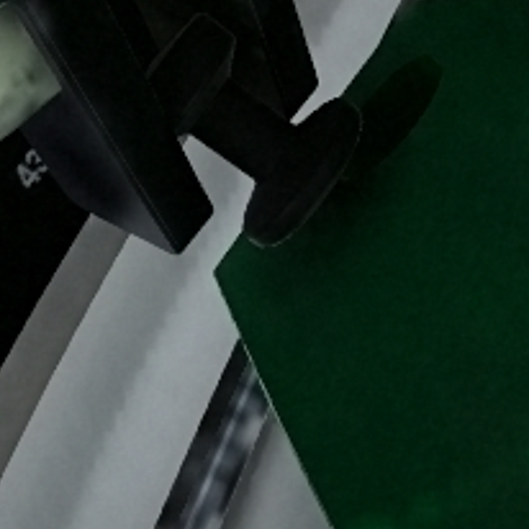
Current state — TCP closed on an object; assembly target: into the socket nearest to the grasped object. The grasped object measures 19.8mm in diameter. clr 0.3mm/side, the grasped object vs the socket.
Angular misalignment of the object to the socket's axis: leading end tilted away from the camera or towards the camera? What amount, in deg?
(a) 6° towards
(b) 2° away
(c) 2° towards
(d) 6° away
c

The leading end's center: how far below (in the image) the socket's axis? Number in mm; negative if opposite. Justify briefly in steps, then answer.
Leading end at (311, 178), socket at (386, 115)
Gap along the axis ≈ 4.9 mm
Pushed straight in, it lands at (342, 201)
Its miss has a component of 95.5 px down in the image
Scale that way ≈ 8.05 px/mm
Offset = 95.5 / 8.05 = 11.9 mm
=> +11.9

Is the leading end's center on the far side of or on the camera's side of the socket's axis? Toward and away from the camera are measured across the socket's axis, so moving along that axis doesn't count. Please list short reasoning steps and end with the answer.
Leading end at (311, 178), socket at (386, 115)
Gap along the axis ≈ 4.9 mm
Pushed straight in, it lands at (342, 201)
Its miss has a component of 18.7 px towards the camera
Scale that way ≈ 2.73 px/mm
Offset = 18.7 / 2.73 = 6.8 mm
=> Camera's side
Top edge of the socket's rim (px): (435, 53)
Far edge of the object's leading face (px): (298, 162)
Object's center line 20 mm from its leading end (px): (172, 77)
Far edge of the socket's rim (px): (364, 104)
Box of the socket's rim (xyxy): [334, 53, 442, 180]
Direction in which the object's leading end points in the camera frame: [0.75, 0.56, 0.35]
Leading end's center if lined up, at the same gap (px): (358, 92)
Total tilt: 2°
